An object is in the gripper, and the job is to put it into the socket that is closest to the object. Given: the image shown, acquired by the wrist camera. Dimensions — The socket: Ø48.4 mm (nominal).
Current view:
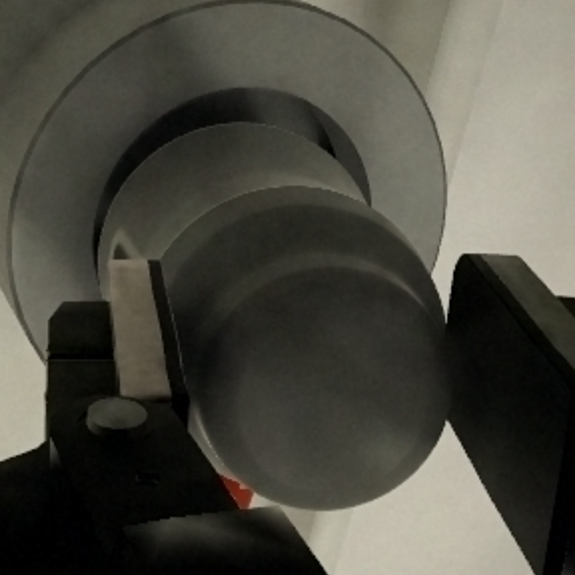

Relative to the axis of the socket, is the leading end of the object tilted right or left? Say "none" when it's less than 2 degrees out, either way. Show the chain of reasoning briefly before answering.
Leading end at (236, 260)
50 mm back along its center line: (296, 349)
If it were straight, that would be at (372, 390)
The difference has a component of 75.0 px left
At about 7.51 px/mm, that's 75.0 / 7.51 = 10.0 mm
Its back end leans asin(10.0 / 50) = 12° that way, so its leading end points right
Answer: Right
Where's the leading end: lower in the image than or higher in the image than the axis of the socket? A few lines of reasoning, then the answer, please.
Leading end at (236, 260), socket at (235, 232)
Gap along the axis ≈ 9.2 mm
Pushed straight in, it lands at (216, 242)
Its miss has a component of 8.7 px toward the bottom of the picture
Scale that way ≈ 5.76 px/mm
Offset = 8.7 / 5.76 = 1.5 mm
Answer: Lower
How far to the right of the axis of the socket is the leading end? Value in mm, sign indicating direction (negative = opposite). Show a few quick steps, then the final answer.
Leading end at (236, 260), socket at (235, 232)
Gap along the axis ≈ 9.2 mm
Pushed straight in, it lands at (216, 242)
Its miss has a component of 17.8 px left
Scale that way ≈ 5.78 px/mm
Offset = 17.8 / 5.78 = 3.1 mm
Answer: -3.1
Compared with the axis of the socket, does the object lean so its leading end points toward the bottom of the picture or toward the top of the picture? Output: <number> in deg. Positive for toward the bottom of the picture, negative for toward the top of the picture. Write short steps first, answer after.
Leading end at (236, 260)
50 mm back along its center line: (296, 349)
If it were straight, that would be at (372, 390)
The difference has a component of 44.8 px toward the top of the picture
At about 7.36 px/mm, that's 44.8 / 7.36 = 6.1 mm
Its back end leans asin(6.1 / 50) = 7° that way, so its leading end points toward the bottom of the picture
Answer: 7
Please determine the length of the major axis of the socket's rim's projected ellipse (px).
296 px
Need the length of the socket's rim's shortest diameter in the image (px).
261 px
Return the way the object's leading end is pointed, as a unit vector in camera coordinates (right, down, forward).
[-0.03, -0.23, 0.97]
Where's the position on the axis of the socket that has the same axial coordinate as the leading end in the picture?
(254, 249)
